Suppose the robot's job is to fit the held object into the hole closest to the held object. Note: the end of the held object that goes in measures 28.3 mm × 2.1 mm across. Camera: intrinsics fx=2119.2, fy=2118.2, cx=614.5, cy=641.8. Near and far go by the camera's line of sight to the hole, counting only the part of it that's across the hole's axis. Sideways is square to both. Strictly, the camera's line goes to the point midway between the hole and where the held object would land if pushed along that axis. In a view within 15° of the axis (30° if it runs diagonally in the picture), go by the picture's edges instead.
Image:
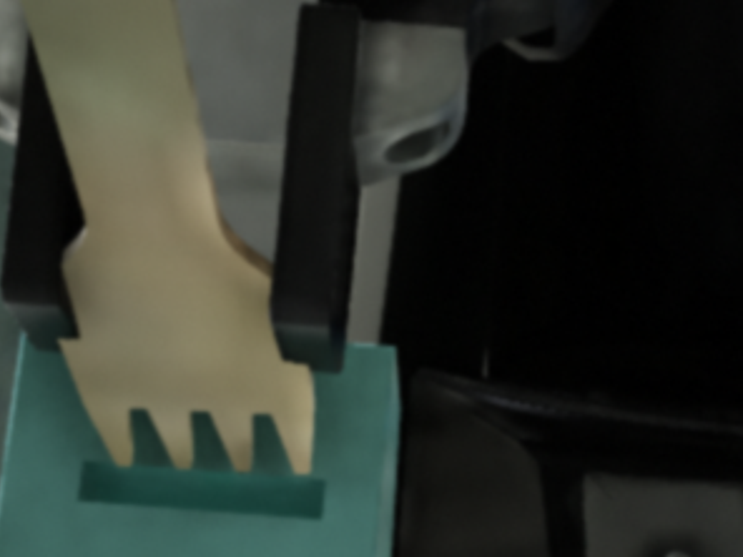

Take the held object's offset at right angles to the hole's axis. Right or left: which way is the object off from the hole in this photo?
It's off to the right.
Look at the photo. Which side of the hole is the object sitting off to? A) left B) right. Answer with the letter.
B
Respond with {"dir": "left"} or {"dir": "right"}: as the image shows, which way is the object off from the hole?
{"dir": "right"}
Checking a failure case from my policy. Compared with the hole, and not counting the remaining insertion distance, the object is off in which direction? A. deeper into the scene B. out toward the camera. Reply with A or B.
A
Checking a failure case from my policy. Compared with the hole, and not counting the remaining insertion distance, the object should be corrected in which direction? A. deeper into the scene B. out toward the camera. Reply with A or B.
B
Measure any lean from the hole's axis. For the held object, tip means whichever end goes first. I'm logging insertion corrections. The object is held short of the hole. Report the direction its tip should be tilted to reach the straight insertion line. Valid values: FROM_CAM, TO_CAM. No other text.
FROM_CAM
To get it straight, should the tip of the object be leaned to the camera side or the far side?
Lean it 11° to the far side.
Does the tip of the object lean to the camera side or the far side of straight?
It leans to the camera side, by 11°.
